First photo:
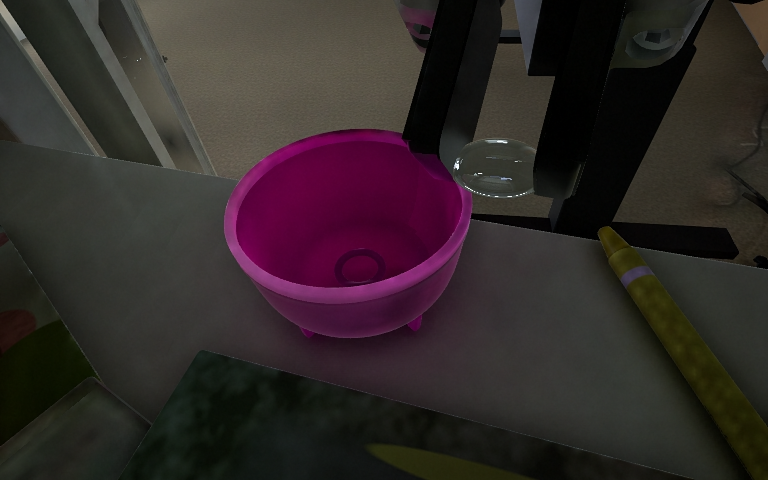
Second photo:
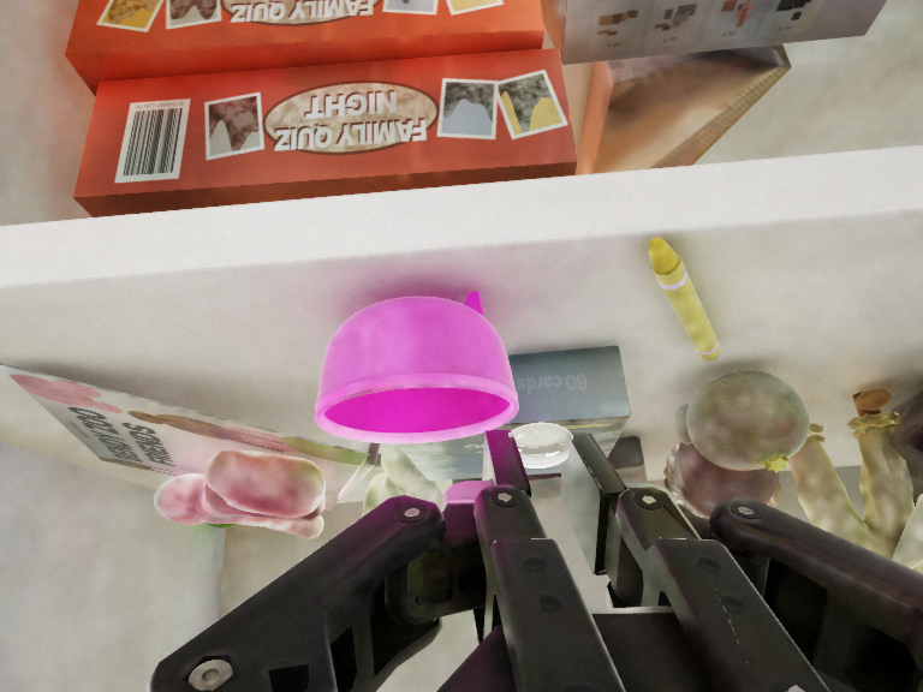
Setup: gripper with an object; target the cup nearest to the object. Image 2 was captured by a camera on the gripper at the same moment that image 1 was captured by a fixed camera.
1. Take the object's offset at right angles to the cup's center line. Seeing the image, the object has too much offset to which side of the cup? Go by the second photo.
The right
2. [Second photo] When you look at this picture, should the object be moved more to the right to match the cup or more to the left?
left
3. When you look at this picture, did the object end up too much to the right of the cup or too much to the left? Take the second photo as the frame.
right
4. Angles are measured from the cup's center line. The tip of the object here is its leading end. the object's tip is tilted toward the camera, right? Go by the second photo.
no
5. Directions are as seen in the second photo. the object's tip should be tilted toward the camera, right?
yes
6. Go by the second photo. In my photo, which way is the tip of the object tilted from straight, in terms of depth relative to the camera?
Away from the camera
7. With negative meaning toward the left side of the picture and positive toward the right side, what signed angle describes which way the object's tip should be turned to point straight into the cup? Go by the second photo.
-2°
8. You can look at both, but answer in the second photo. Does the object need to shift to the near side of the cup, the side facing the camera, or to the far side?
far
